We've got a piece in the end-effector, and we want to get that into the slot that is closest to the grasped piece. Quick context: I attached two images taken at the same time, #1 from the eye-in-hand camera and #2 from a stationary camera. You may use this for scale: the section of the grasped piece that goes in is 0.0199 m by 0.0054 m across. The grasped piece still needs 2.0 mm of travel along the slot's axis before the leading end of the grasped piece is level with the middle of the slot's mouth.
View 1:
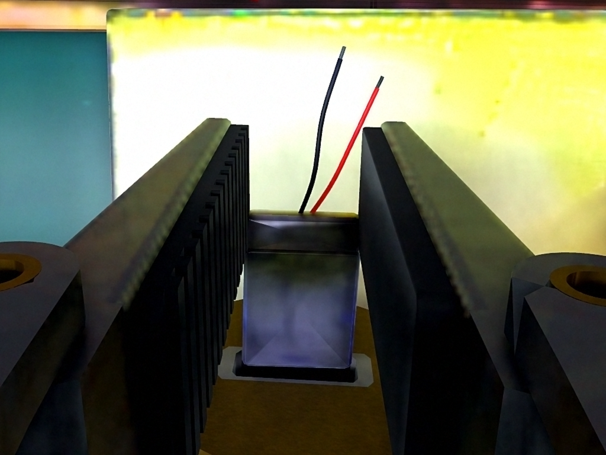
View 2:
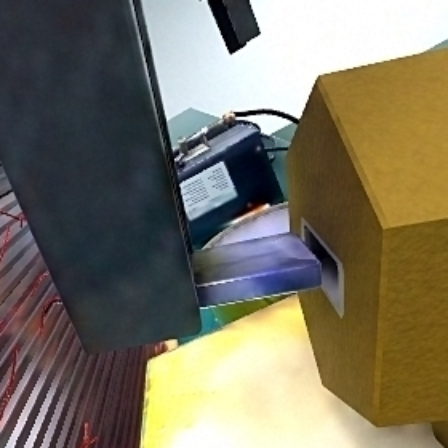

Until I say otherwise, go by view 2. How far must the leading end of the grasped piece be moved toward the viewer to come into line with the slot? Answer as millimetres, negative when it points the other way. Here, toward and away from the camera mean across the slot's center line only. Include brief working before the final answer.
View 2: leading end at (308, 256), slot at (319, 261)
View 1: leading end at (296, 361), slot at (295, 365)
Let g be the gap along the axis, d the offset away from view 2's camera, and s the offset downward in view 2
s ≈ -1.4 mm
In view 2 it looks 1.8 mm out along the axis: 0.97 g + 0.24 d = 1.8
In view 1 it looks 0.1 mm across the axis (right is positive): 0.91 d - 0.42 s = 0.1
Solving: g = 2.0 mm, d = -0.5 mm
So: -0.5
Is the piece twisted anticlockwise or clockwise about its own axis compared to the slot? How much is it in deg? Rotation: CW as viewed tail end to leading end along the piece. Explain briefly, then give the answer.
Across its leading end, its midline runs from (307, 243) to (309, 268)
Matched to the slot, that would run from (308, 243) to (309, 268)
So it's rolled about 2° anticlockwise
So: 2° anticlockwise
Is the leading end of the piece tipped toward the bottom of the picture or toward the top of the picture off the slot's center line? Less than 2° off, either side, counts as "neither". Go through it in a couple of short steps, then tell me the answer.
Leading end at (308, 256)
50 mm back along its center line: (71, 300)
If it were straight, that would be at (69, 295)
The difference has a component of 5.8 px toward the bottom of the picture
At about 4.68 px/mm, that's 5.8 / 4.68 = 1.2 mm
Its tail end leans asin(1.2 / 50) = 1° that way, so its leading end points toward the top of the picture
So: neither
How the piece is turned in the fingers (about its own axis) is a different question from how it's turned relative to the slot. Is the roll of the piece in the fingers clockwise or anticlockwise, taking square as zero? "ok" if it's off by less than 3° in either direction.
ok
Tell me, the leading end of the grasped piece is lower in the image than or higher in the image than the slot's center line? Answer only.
higher
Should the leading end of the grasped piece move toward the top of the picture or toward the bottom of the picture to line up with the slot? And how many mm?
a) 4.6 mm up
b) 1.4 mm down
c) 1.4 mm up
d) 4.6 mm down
b
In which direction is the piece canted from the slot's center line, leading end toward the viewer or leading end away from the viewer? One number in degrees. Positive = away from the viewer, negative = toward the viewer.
0
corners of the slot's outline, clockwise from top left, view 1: (236, 349), (356, 356), (358, 382), (231, 375)
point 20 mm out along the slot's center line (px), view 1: (300, 270)
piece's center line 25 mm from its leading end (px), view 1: (303, 235)
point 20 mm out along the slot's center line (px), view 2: (219, 277)
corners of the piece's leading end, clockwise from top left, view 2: (295, 229), (322, 261), (324, 289), (297, 252)
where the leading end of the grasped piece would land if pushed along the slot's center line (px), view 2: (319, 254)
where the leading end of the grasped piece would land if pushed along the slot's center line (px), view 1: (296, 370)
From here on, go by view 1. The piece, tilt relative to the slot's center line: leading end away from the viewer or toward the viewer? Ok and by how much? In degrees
1° toward
